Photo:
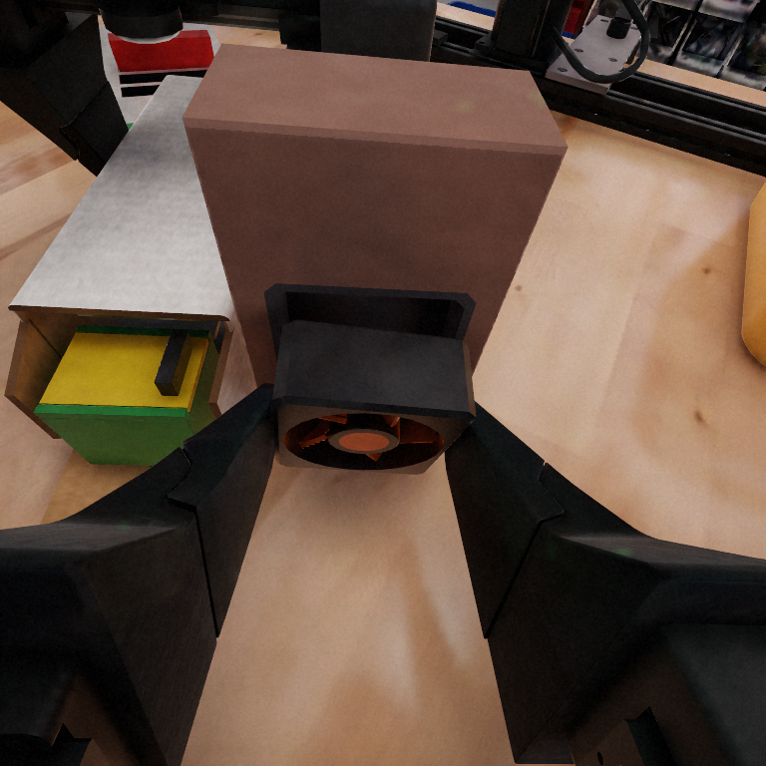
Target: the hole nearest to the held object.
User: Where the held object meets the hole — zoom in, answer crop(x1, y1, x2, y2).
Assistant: crop(100, 220, 430, 550)
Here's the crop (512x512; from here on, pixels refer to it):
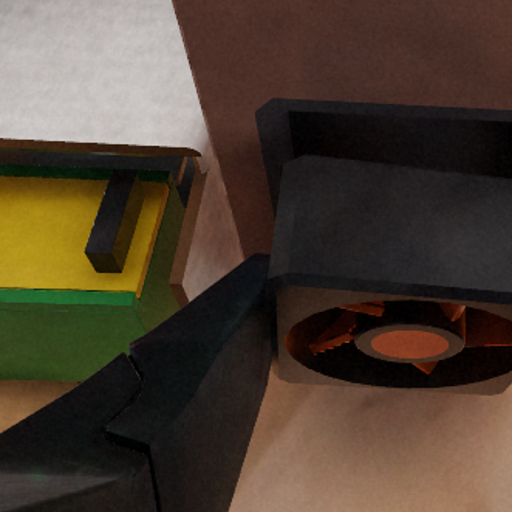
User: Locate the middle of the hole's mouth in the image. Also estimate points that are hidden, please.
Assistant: [414, 211]
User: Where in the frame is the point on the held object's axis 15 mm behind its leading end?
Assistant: [410, 320]
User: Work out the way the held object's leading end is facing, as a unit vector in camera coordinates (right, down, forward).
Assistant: [0.00, -0.88, 0.48]
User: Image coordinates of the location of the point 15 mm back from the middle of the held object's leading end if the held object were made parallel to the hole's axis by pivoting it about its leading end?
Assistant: [411, 315]
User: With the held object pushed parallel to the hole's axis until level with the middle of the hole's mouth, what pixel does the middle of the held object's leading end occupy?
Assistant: [413, 213]
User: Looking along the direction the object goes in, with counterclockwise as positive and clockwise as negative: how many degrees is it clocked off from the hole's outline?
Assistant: -6.5°
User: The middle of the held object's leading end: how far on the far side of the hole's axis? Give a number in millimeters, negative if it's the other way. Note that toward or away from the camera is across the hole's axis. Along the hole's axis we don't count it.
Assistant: 0.6
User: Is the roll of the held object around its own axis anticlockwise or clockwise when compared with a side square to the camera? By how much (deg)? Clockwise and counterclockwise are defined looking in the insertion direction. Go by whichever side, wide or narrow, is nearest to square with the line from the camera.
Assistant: 8.4 deg clockwise
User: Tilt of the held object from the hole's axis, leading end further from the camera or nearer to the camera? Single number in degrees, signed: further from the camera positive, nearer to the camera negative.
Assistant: -6.8
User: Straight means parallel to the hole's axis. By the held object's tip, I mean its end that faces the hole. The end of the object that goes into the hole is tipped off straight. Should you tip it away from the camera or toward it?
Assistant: away
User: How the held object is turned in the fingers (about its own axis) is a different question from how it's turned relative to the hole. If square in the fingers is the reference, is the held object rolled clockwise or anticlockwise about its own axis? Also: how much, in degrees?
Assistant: 6.3 deg clockwise
